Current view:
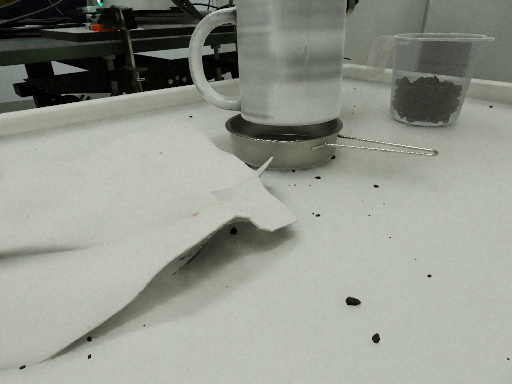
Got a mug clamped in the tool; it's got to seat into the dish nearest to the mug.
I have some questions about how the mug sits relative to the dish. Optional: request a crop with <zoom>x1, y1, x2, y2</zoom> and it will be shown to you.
<zoom>150, 0, 390, 240</zoom>
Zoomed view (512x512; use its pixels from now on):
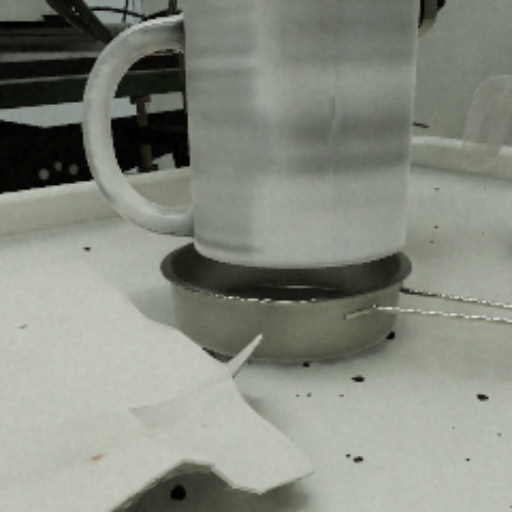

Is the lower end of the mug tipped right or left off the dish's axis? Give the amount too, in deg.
Right, 1°

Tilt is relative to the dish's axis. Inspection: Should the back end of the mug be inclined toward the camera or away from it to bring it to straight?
The back end should be inclined 3° toward the camera.

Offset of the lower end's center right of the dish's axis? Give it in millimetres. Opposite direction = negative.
5.3

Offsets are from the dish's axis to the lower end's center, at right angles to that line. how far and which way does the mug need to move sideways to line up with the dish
5.3 mm left

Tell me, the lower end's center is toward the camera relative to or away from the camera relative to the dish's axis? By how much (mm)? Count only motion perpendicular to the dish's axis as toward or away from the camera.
Unclear from this view: somewhere between 2.0 mm toward and 11.0 mm away. A closer look or another angle would help.

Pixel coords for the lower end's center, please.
(298, 244)

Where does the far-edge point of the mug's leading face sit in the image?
(298, 225)

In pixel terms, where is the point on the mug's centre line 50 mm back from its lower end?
(298, 108)

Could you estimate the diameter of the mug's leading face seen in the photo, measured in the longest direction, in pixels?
210 px

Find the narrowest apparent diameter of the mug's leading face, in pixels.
44 px

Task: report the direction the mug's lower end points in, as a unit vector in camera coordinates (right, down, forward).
[0.03, 0.91, 0.40]

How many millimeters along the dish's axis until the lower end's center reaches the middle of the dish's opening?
5.7 mm

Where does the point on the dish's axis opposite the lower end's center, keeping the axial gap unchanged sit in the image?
(284, 245)
